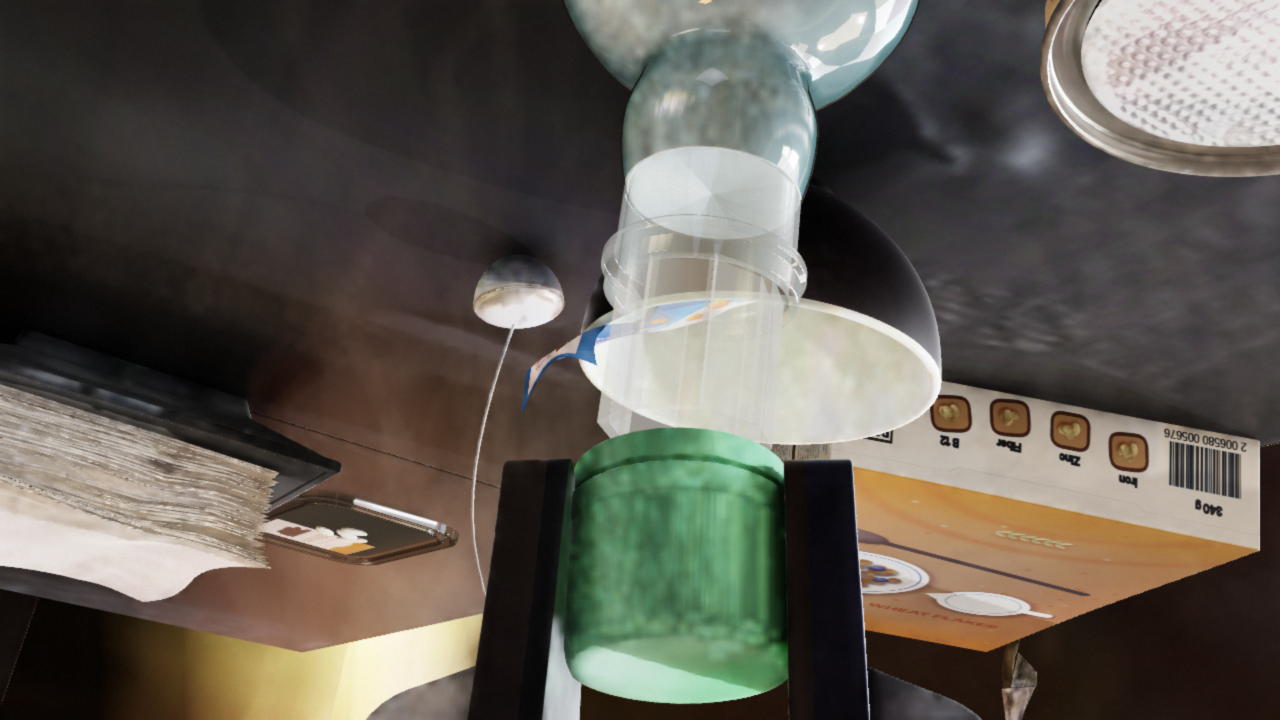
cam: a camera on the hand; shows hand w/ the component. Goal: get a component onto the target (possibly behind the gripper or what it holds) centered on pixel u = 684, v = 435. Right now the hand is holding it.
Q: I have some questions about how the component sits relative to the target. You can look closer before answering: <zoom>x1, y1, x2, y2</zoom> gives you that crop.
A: <zoom>480, 250, 950, 720</zoom>
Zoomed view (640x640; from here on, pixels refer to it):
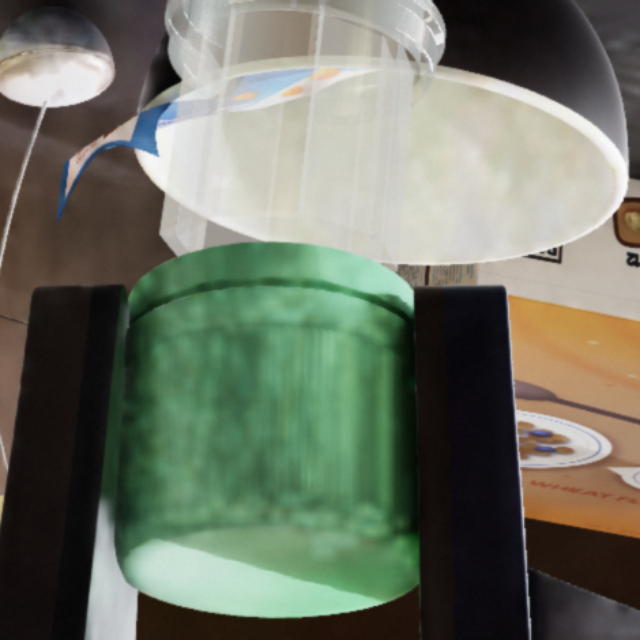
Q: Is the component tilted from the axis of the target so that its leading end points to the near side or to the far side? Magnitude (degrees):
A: far side, 9.4°
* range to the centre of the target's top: 14.0 cm
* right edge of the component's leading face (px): (419, 317)
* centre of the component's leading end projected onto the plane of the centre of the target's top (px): (279, 255)
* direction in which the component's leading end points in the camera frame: [0.03, -0.84, 0.54]
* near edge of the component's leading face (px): (278, 239)
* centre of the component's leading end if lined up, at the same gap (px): (272, 310)
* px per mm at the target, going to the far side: 4.0
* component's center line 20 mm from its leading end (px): (270, 541)
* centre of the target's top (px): (278, 253)
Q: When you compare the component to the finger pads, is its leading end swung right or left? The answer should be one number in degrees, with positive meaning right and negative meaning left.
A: -0.2
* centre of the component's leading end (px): (272, 312)
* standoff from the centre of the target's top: 5.1 mm
